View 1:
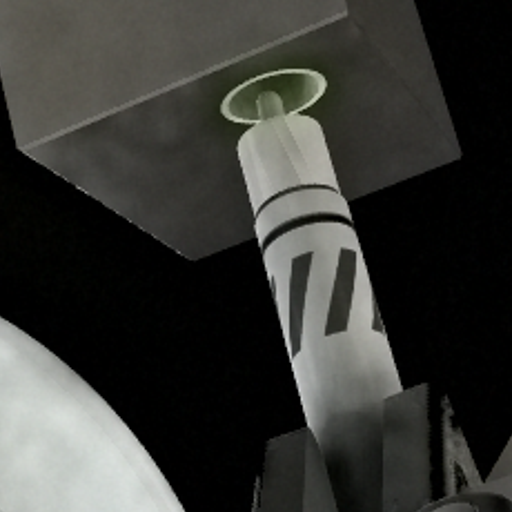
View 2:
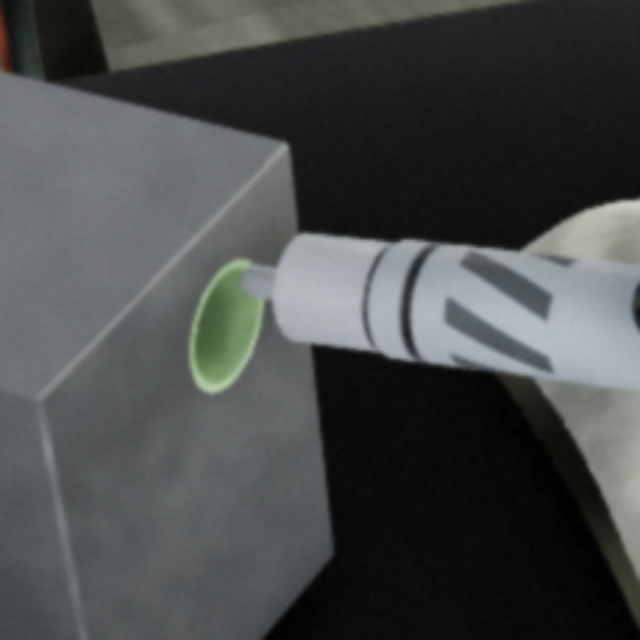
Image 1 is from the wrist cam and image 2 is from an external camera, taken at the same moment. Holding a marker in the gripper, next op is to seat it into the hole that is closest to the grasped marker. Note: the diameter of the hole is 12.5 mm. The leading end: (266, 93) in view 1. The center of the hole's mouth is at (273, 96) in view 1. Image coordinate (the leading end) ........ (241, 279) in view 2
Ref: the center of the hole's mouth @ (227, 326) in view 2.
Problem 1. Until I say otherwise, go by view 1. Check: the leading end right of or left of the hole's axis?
Left
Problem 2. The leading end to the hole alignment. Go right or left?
Right
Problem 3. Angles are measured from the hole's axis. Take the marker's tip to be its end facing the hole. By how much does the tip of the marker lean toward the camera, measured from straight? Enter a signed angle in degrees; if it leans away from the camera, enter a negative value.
-8°
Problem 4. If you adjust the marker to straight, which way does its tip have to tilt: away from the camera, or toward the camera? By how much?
Toward the camera, 8 degrees
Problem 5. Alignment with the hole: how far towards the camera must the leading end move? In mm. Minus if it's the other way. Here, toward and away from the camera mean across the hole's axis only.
-6
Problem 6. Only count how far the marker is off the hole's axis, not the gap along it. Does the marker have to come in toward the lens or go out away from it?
out
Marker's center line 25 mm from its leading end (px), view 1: (313, 259)
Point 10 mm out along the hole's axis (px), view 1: (292, 164)
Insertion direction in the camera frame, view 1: [-0.25, -0.93, 0.28]
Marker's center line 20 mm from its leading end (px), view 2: (410, 300)
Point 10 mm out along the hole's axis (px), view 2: (308, 349)
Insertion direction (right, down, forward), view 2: [-0.81, -0.31, 0.49]
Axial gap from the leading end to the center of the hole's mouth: 2 mm
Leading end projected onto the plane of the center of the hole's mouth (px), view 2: (224, 274)
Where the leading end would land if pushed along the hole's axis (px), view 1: (262, 78)
